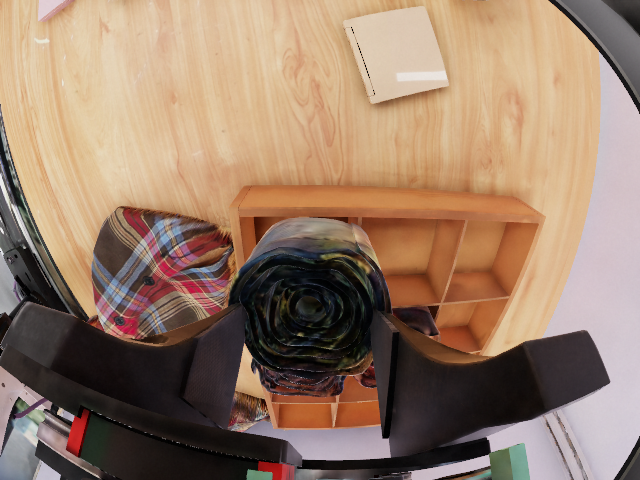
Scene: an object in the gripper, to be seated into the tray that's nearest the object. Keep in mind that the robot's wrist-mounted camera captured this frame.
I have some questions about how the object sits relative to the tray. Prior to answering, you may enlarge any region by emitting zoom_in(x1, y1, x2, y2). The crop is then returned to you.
zoom_in(120, 150, 430, 460)
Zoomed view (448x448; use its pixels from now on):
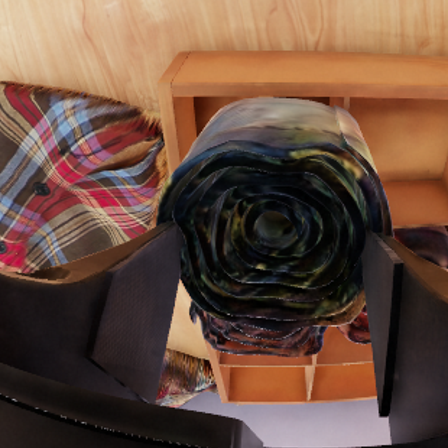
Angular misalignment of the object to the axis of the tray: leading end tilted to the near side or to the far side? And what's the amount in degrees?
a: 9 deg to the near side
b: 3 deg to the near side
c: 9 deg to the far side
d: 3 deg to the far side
c
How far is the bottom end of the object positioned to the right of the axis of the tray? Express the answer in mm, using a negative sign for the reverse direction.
+12
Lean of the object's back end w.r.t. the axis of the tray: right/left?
left
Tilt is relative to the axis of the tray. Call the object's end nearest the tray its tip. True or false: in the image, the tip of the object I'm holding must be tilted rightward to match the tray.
False
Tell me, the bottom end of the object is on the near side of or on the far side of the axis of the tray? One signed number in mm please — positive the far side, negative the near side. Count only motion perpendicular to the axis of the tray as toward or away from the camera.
-3
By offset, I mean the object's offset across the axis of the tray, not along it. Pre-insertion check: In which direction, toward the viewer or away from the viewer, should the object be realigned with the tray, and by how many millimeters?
Away from the viewer, 3 mm
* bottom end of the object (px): (283, 176)
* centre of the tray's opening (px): (259, 169)
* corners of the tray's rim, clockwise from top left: (172, 95), (345, 96), (331, 227), (190, 226)
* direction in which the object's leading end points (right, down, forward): [0.04, -0.33, 0.94]
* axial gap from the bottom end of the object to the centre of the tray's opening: 10 mm
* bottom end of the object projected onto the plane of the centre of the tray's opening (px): (282, 164)
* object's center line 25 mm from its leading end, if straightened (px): (284, 209)
